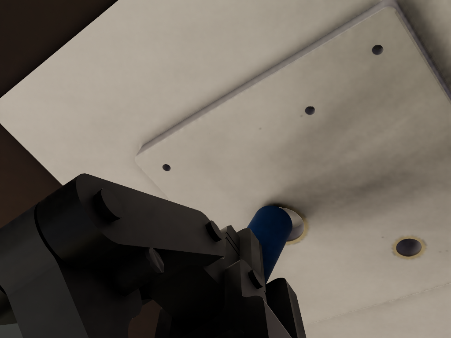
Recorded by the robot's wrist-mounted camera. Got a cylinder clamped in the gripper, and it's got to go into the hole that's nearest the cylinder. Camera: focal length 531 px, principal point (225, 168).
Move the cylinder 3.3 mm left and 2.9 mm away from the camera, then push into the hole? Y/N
No. That move goes the wrong way. Tilt the cylinder's tail end 8.8 deg right and 8.0 deg away from the camera, pivoting on its leading end. Shift the cylinder 3.3 mm right and 2.9 mm away from the camera. Then guide it straight in.
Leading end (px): (273, 222)
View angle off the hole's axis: 42.1 deg
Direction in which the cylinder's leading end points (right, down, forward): [0.35, -0.42, 0.84]
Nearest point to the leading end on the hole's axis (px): (280, 229)
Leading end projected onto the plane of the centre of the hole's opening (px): (274, 218)
